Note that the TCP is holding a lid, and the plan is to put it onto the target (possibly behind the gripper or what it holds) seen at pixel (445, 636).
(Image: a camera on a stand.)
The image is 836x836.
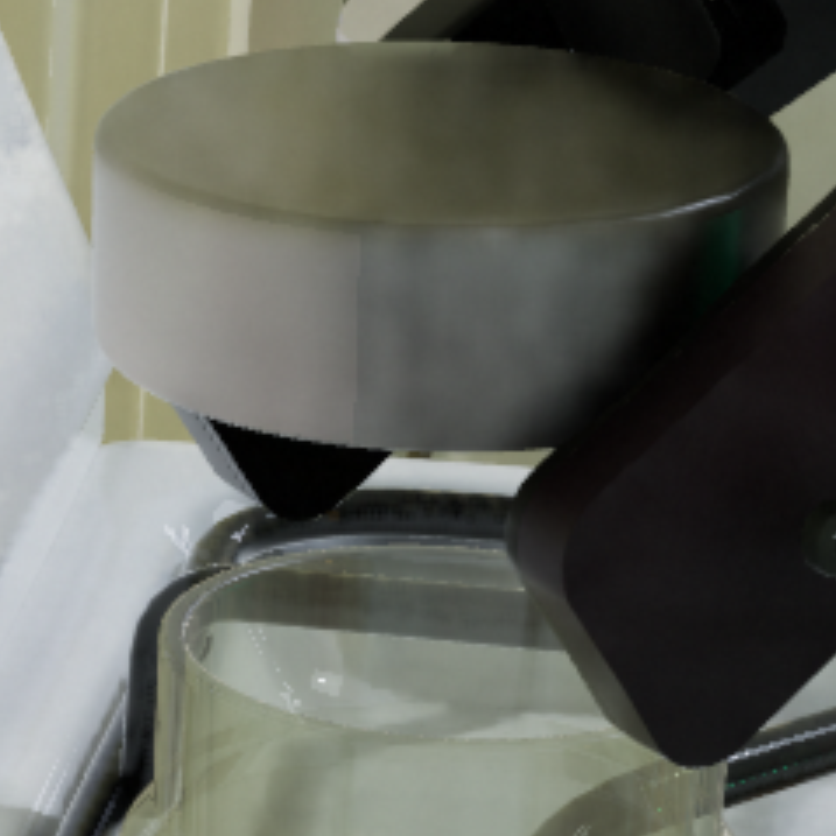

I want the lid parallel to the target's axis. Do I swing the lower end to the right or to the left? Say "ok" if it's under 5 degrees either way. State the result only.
ok
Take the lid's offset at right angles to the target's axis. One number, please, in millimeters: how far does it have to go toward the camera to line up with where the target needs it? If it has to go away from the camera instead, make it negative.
-2.5 mm
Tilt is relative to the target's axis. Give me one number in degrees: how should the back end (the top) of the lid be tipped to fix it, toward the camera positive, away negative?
-2°
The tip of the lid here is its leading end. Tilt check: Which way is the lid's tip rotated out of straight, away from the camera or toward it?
The tip is rotated 2° away from the camera.
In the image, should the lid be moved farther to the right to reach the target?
Yes
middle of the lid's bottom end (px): (432, 338)
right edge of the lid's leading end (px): (776, 349)
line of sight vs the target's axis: 69 degrees
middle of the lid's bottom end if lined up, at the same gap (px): (461, 328)
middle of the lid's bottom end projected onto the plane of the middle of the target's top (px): (417, 649)
